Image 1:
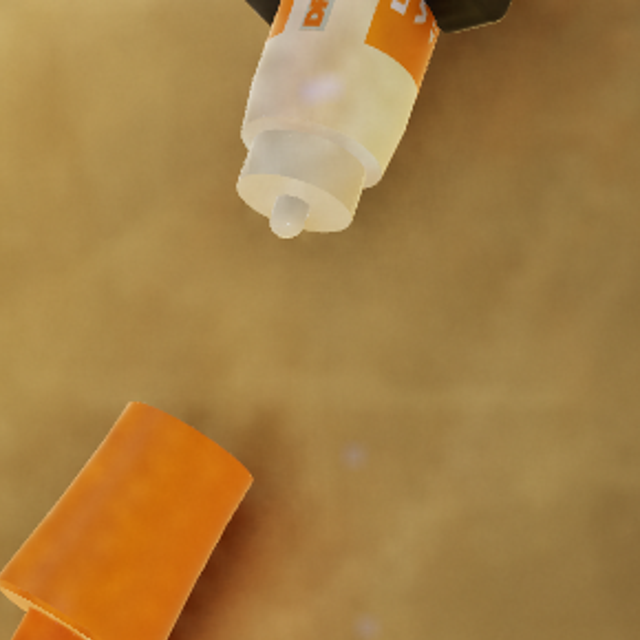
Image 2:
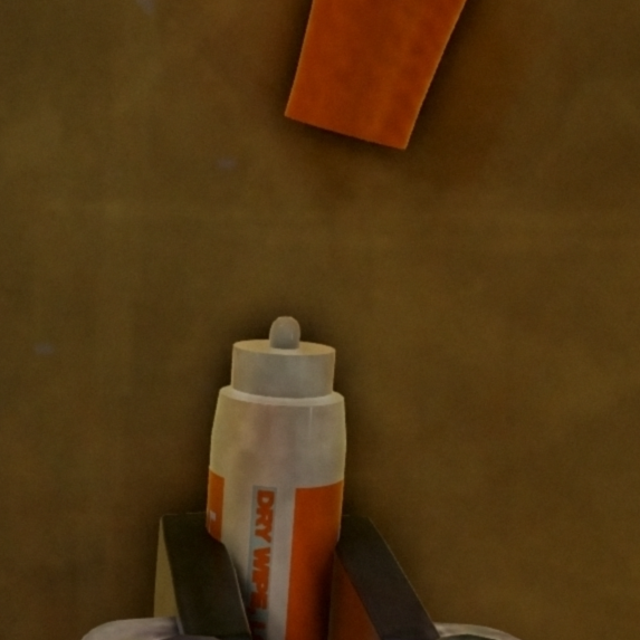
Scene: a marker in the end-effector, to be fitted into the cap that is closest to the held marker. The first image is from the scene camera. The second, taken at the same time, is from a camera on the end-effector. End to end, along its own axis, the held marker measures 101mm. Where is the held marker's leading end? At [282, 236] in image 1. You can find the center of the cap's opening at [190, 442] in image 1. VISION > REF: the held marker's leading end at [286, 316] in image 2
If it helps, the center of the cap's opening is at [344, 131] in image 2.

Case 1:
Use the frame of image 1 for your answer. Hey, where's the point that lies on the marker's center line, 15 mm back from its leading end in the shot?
[325, 112]
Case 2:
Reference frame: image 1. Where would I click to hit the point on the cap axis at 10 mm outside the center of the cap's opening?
[240, 364]
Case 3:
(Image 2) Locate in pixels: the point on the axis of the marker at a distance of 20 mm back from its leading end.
[275, 470]
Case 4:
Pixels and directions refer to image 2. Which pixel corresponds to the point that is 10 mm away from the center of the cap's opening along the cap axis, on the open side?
[319, 210]
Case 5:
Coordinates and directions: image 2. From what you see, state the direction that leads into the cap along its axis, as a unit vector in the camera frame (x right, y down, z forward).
[0.25, -0.92, -0.31]
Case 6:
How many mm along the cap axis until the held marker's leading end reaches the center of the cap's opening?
23.1 mm
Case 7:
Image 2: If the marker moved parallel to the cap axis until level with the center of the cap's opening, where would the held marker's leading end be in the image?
[344, 133]
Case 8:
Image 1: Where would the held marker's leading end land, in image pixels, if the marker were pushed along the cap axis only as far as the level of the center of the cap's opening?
[164, 417]
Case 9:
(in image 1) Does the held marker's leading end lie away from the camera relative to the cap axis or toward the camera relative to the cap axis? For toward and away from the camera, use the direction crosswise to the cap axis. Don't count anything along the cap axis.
toward
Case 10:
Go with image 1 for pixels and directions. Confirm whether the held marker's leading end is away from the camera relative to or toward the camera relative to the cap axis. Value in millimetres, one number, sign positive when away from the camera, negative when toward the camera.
-4.2
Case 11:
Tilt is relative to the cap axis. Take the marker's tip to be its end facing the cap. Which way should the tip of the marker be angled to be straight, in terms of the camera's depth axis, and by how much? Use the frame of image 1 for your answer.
Away from the camera, 7°
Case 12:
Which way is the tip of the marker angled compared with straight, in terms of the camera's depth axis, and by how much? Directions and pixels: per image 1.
Toward the camera, 7°
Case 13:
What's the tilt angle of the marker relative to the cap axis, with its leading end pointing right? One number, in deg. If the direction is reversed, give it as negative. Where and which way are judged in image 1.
12
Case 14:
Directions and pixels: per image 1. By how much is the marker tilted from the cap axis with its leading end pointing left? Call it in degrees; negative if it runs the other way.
-12
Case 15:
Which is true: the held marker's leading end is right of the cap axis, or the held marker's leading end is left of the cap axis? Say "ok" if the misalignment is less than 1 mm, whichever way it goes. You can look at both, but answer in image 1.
left
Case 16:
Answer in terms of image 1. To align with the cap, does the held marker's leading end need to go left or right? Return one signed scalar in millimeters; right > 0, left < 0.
3.7
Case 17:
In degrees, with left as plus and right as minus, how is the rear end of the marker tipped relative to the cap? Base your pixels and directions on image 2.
-14°
